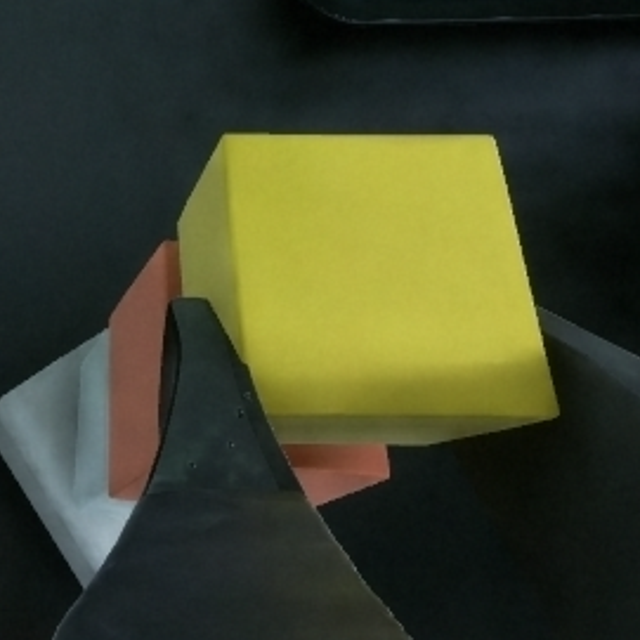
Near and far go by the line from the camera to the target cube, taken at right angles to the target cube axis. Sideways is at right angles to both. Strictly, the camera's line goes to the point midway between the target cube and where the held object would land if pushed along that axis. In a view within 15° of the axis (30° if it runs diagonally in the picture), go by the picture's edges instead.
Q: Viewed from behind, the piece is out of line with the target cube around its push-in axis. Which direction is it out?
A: Counterclockwise
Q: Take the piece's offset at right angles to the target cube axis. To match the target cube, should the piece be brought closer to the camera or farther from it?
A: Closer
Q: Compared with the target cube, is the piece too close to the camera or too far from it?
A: Too far
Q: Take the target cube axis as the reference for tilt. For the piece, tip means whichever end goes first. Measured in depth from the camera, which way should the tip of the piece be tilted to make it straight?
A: Toward the camera
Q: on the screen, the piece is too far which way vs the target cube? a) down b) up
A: b
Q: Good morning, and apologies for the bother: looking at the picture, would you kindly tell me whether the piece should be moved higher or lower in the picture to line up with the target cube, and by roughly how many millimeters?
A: Lower, by 0.7 mm
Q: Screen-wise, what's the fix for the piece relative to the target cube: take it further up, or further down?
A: Take it further down on the screen.
